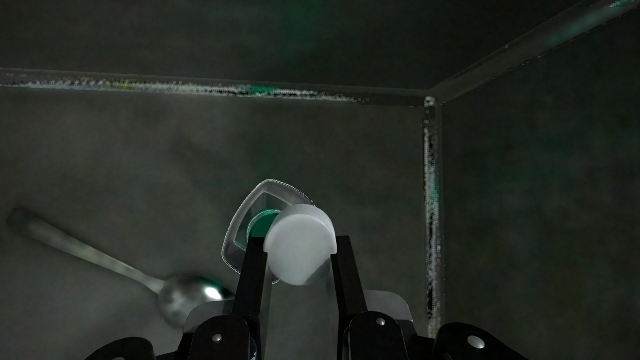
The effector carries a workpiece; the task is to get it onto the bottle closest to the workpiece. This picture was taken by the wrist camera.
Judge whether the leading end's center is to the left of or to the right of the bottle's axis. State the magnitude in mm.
Right, 9.0 mm

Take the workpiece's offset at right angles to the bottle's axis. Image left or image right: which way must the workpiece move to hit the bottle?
Image left

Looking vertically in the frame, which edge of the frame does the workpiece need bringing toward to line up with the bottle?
The bottom edge

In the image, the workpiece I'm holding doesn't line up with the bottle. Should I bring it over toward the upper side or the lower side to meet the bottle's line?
lower

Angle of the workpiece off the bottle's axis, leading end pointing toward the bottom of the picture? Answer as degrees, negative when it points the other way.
-8

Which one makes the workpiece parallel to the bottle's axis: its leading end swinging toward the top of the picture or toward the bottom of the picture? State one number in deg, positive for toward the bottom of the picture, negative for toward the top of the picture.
8

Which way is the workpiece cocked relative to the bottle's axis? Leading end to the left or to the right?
Right

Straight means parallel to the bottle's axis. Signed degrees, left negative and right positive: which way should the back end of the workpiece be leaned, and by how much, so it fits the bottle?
+11°
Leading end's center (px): (302, 235)
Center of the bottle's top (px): (275, 240)
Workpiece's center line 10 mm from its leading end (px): (301, 243)
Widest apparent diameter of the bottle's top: 56 px
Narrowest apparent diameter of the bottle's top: 53 px
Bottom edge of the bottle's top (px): (275, 268)
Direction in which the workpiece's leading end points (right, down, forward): [-0.01, -0.11, 0.99]

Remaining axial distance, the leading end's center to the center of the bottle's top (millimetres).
Hard to tell when looking along the axis: probably 0 to 13 mm. A side view would help.
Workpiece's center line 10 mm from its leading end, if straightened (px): (307, 239)
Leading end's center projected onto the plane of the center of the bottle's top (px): (300, 234)
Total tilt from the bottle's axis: 14 degrees
